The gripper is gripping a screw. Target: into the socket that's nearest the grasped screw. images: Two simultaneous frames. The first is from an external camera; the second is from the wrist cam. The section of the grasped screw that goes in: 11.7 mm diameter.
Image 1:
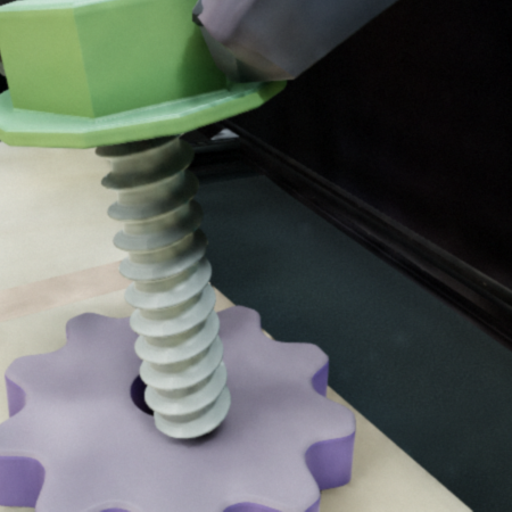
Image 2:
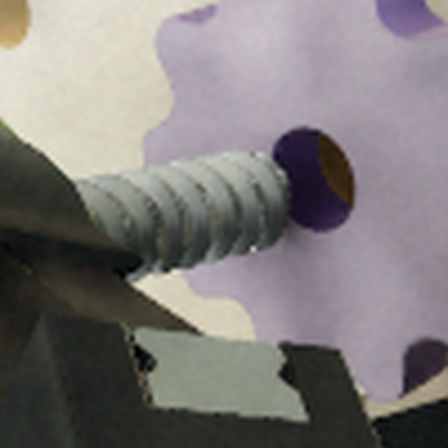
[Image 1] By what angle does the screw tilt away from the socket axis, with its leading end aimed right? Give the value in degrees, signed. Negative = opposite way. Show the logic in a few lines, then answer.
Leading end at (192, 413)
50 mm back along its center line: (131, 61)
If it were straight, that would be at (190, 54)
The difference has a component of 59.4 px left
At about 8.75 px/mm, that's 59.4 / 8.75 = 6.8 mm
Its tail end leans asin(6.8 / 50) = 8° that way, so its leading end points right
Final answer: 8

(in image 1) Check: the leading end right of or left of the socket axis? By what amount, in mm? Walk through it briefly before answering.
Leading end at (192, 413), socket at (170, 389)
Gap along the axis ≈ 1.3 mm
Pushed straight in, it lands at (192, 421)
Its miss has a component of 21.4 px right
Scale that way ≈ 6.94 px/mm
Offset = 21.4 / 6.94 = 3.1 mm
Final answer: 3.1 mm right

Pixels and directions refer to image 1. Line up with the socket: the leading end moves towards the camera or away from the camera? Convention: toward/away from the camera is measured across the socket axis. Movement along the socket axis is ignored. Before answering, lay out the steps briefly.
Image 1: leading end at (192, 413), socket at (170, 389)
Image 2: leading end at (259, 199), socket at (311, 180)
Let g be the gap along the axis, d the offset away from image 1's camera, and s the offset to the right in image 1
s ≈ 3.1 mm
In image 1 it looks -3.2 mm out along the axis: 0.78 g + 0.62 d - 0.01 s = -3.2
In image 2 it looks 6.3 mm out along the axis: 0.68 g - 0.65 d + 0.34 s = 6.3
Solving: g = 1.3 mm, d = -6.7 mm
Final answer: away

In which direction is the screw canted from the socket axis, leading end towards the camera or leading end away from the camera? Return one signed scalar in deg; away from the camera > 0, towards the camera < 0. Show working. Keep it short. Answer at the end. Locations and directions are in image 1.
If it were straight, the screw would be seen about 50° from end-on
It's seen about 49° from end-on
Its tail end leans 50 - 49 = 1° towards the camera, so its leading end points away from the camera
Final answer: 1
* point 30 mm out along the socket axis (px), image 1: (167, 203)
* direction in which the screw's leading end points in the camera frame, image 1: [0.16, 0.93, 0.32]
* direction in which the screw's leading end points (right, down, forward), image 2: [0.72, -0.09, 0.69]
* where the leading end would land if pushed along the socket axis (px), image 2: (266, 196)
